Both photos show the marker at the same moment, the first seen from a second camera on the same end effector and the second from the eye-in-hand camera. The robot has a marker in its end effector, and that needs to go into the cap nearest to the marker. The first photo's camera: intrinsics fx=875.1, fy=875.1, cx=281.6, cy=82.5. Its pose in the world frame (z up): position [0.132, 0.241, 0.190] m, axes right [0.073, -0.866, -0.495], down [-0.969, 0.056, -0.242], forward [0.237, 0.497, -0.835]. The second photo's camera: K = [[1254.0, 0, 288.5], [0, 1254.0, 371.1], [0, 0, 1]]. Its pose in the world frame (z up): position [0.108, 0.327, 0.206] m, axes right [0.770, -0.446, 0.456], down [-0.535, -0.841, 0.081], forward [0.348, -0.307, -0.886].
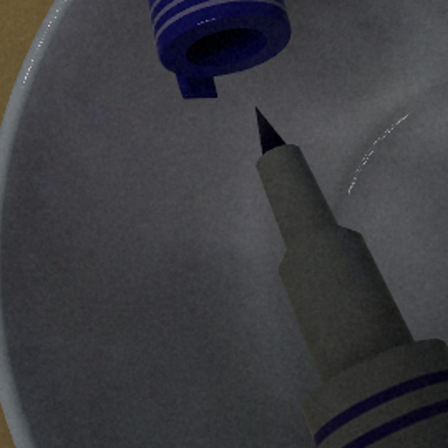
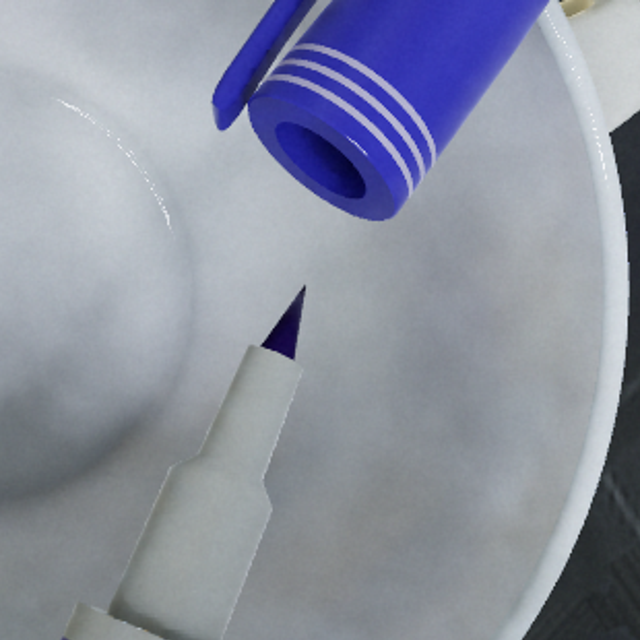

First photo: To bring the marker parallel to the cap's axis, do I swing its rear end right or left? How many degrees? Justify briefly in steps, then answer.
Leading end at [254, 105]
30 mm back along its center line: [354, 331]
If it were straight, that would be at [315, 355]
The difference has a component of 42.7 px right
At about 9.43 px/mm, that's 42.7 / 9.43 = 4.5 mm
Its rear end leans asin(4.5 / 30) = 9° that way, so its leading end points left
Answer: Left, 9°
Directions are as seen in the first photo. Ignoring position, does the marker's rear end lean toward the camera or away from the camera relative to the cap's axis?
Toward
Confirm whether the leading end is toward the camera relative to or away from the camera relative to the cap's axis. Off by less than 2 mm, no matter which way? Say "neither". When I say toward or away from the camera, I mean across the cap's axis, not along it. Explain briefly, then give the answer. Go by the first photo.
The first photo: leading end at [254, 105], cap at [226, 48]
The second photo: leading end at [306, 281], cap at [320, 161]
Let g be the gap along the axis, d the offset away from the first photo's camera, and s the offset to the right in the first photo
s ≈ 1.8 mm
In the first photo it looks 7.5 mm out along the axis: 0.91 g + 0.42 d = 7.5
In the second photo it looks 5.9 mm across the axis (right is positive): -0.73 d + 0.68 s = 5.9
Solving: g = 11.2 mm, d = -6.4 mm
Answer: Toward
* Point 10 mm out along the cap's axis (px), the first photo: [242, 116]
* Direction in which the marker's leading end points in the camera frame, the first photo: [-0.36, -0.76, 0.53]
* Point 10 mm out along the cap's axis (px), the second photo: [259, 238]
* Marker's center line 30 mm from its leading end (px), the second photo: [182, 581]
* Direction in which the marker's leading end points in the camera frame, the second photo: [0.37, -0.91, 0.20]
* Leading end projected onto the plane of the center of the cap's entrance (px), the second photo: [375, 191]
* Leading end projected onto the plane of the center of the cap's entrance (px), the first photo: [235, 24]
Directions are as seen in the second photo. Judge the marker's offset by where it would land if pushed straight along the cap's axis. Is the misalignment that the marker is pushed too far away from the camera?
No
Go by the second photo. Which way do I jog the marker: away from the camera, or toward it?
away
